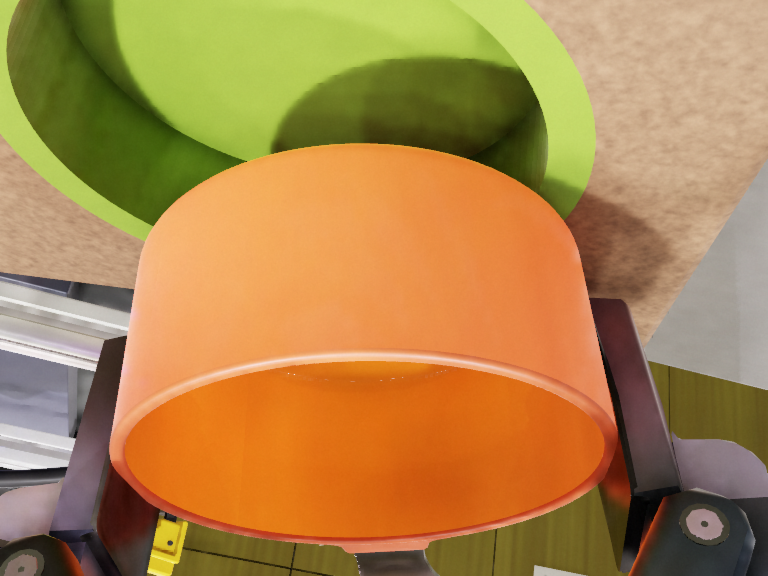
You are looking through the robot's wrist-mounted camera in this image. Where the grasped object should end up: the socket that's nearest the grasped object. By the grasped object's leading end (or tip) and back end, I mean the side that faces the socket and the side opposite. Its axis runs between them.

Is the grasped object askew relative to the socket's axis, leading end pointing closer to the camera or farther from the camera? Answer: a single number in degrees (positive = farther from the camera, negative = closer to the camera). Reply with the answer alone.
6

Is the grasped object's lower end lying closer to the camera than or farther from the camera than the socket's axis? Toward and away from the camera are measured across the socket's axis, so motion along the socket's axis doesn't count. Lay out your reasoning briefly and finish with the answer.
Leading end at (362, 276), socket at (279, 141)
Gap along the axis ≈ 6.2 mm
Pushed straight in, it lands at (368, 243)
Its miss has a component of 82.0 px farther from the camera
Scale that way ≈ 3.43 px/mm
Offset = 82.0 / 3.43 = 23.9 mm
Answer: Farther

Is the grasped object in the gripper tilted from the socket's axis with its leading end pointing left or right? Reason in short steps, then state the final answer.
Leading end at (362, 276)
30 mm back along its center line: (364, 448)
If it were straight, that would be at (333, 451)
The difference has a component of 28.7 px right
At about 6.72 px/mm, that's 28.7 / 6.72 = 4.3 mm
Its back end leans asin(4.3 / 30) = 8° that way, so its leading end points left
Answer: Left
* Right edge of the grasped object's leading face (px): (565, 291)
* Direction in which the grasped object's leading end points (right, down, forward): [-0.02, -0.85, 0.52]
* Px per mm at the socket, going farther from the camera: 4.0
